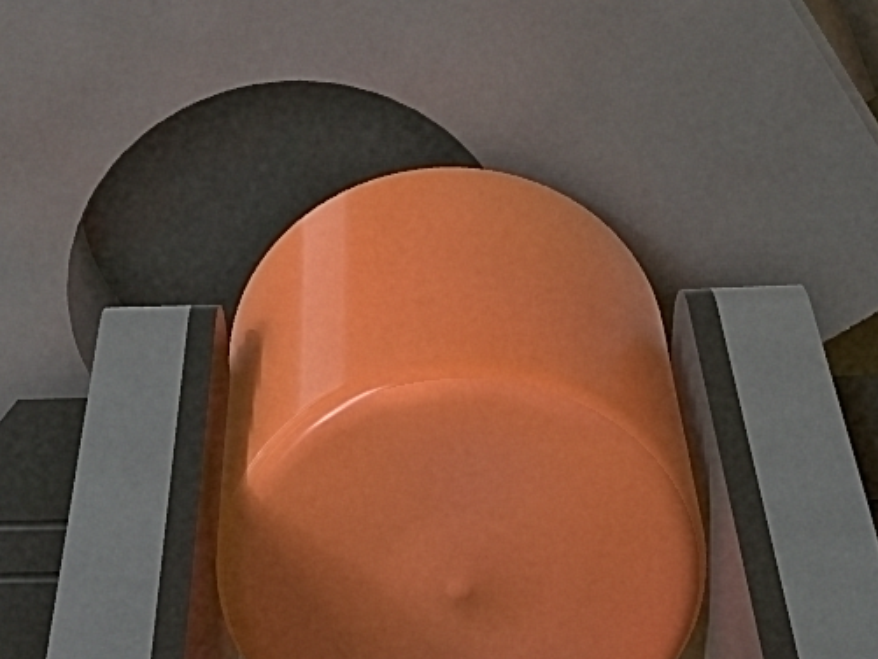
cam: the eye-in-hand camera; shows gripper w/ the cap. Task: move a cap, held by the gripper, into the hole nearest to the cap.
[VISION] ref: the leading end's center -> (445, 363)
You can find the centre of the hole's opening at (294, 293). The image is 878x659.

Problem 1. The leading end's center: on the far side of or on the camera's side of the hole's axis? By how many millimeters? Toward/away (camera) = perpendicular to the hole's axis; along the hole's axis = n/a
far side, 5.7 mm

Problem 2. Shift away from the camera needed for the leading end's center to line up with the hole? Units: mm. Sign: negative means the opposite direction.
-5.7

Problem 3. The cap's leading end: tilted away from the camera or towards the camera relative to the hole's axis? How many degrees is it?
towards, 0.1°
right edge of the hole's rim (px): (521, 263)
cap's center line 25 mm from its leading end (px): (460, 590)
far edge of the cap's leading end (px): (466, 543)
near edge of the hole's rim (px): (263, 82)
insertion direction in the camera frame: [0.01, -0.47, 0.88]
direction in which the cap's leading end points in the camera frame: [0.07, -0.48, 0.88]
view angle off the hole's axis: 26.7°
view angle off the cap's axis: 29.0°
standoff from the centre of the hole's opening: 1.2 mm
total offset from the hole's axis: 10.5 mm
